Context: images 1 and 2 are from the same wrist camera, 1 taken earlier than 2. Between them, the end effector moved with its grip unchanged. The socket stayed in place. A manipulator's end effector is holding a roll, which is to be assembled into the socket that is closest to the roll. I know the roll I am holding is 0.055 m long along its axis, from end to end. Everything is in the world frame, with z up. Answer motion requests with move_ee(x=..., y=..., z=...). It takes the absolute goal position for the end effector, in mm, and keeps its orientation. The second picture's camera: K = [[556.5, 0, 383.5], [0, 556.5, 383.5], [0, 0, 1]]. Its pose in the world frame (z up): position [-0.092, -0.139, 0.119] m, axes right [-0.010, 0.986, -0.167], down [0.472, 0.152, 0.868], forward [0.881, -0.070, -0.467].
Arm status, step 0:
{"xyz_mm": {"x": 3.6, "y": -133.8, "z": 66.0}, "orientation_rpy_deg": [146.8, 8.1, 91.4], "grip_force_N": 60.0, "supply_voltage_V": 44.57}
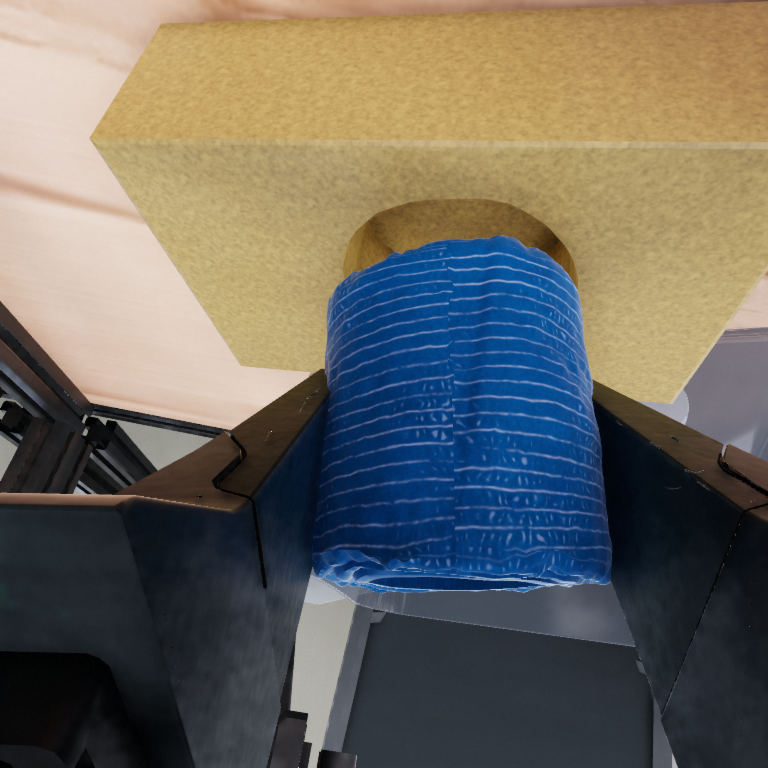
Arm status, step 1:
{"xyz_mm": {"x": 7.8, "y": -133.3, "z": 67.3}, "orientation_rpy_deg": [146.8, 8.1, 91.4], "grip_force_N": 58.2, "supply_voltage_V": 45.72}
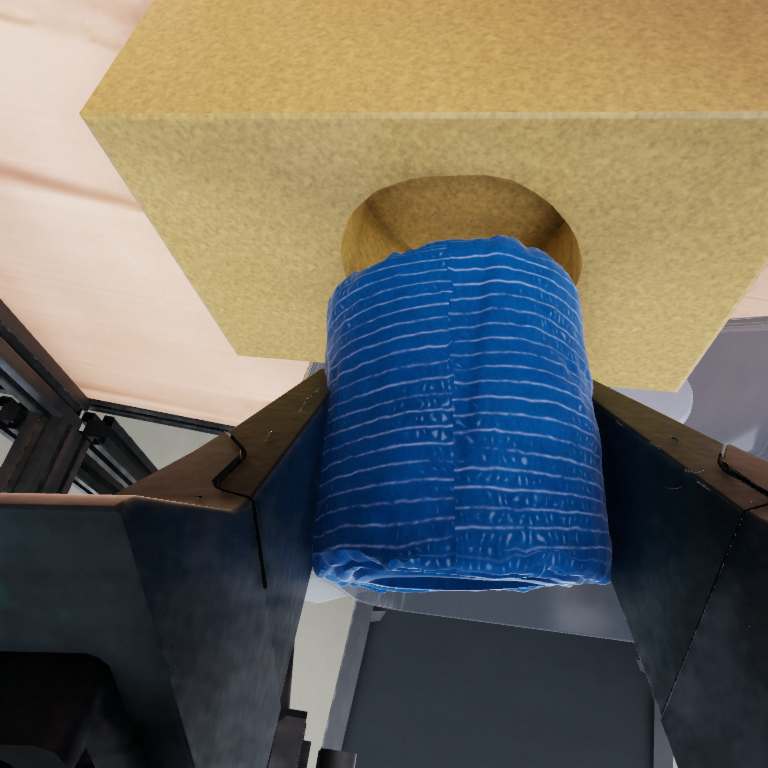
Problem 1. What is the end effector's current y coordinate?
-133.3 mm
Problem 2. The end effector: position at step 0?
{"x": 3.6, "y": -133.8, "z": 66.0}
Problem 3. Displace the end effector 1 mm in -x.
move_ee(x=6.8, y=-133.3, z=67.3)
